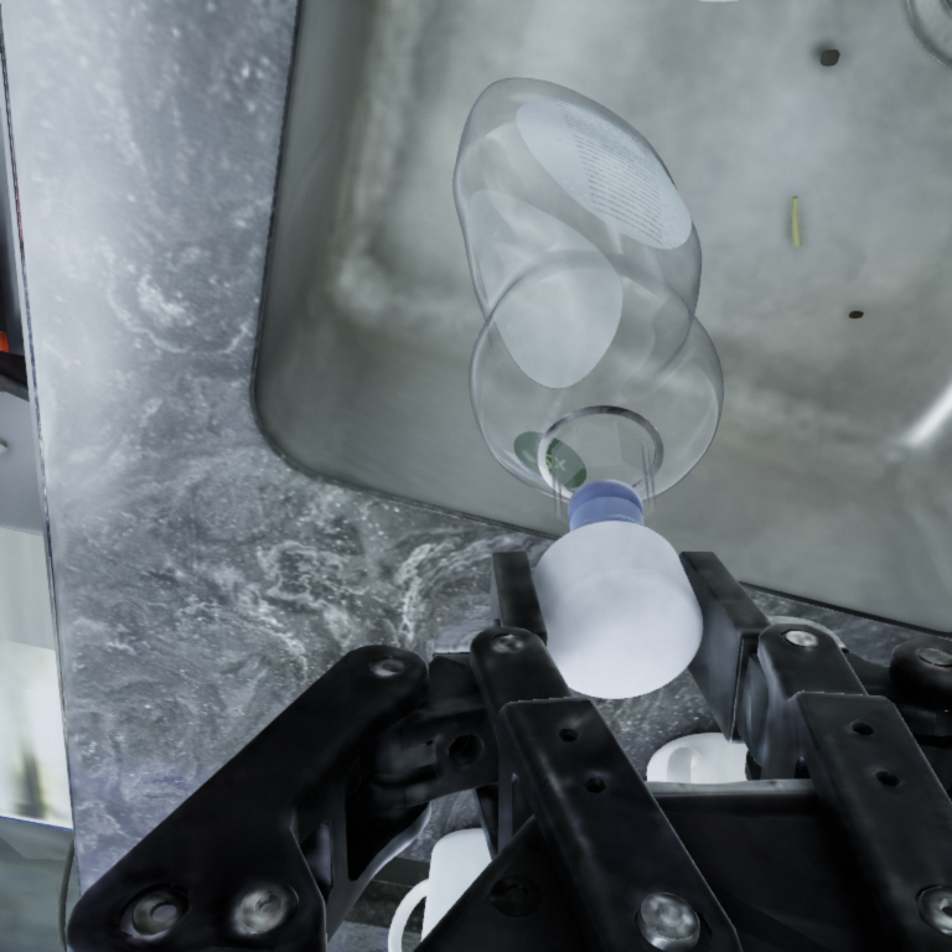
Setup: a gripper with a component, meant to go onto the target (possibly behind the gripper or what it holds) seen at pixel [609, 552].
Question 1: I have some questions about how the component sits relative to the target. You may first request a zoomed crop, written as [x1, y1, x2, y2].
[510, 450, 760, 700]
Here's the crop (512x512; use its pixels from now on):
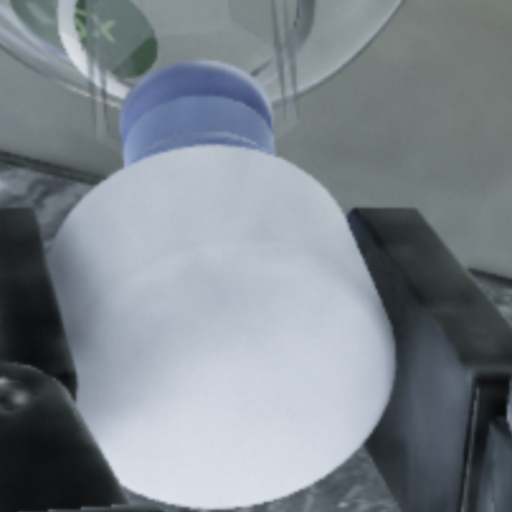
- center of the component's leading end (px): [198, 277]
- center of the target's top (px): [204, 210]
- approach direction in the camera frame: [0.06, -0.66, 0.75]
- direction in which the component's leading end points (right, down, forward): [-0.03, -0.46, 0.89]
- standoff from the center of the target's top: 12.9 mm
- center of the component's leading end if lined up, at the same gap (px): [213, 300]
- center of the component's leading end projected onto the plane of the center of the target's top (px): [190, 187]
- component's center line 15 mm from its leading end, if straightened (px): [208, 396]

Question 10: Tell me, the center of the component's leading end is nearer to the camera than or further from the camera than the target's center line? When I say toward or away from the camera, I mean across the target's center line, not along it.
nearer

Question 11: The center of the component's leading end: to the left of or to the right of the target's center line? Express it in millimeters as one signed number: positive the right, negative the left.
-1.3

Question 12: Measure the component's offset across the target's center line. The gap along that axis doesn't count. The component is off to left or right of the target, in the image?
Left

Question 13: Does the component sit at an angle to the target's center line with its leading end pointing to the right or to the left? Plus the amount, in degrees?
left, 7 degrees

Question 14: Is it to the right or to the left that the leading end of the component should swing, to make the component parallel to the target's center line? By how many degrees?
right, 7 degrees

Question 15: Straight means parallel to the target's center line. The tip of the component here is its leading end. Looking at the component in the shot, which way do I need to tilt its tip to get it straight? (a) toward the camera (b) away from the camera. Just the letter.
a
